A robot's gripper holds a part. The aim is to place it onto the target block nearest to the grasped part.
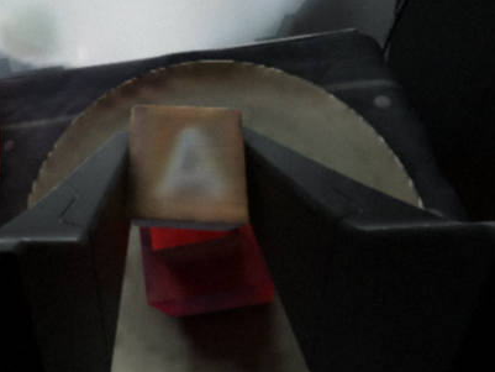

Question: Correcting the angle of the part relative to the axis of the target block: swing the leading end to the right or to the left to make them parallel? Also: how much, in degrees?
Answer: right, 7°
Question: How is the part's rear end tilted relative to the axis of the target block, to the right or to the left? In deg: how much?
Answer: right, 7°
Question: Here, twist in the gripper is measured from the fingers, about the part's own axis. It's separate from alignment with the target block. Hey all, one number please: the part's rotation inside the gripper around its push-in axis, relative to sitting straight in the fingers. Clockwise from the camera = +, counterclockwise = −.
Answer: 5°
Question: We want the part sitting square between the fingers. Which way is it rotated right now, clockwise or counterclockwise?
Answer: Right now it's rotated clockwise, by 5°.
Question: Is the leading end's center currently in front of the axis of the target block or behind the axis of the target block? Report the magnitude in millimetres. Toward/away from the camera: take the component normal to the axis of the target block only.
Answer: 0 mm
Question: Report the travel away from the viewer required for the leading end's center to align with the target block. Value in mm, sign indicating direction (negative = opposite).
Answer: 0
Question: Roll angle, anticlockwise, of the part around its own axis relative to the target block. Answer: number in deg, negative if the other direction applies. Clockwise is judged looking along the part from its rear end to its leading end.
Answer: -12
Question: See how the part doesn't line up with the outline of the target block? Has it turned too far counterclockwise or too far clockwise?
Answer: clockwise
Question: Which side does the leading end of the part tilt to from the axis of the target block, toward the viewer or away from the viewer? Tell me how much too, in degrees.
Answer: away, 16°
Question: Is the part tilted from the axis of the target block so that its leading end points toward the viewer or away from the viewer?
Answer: away
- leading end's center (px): (179, 180)
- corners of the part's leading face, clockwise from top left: (137, 135), (223, 138), (227, 231), (132, 226)
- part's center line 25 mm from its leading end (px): (185, 163)
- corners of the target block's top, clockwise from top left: (141, 170), (217, 153), (241, 234), (152, 251)
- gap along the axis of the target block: 17 mm
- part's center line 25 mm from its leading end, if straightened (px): (165, 143)
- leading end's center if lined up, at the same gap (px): (179, 180)
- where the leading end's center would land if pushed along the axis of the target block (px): (187, 199)
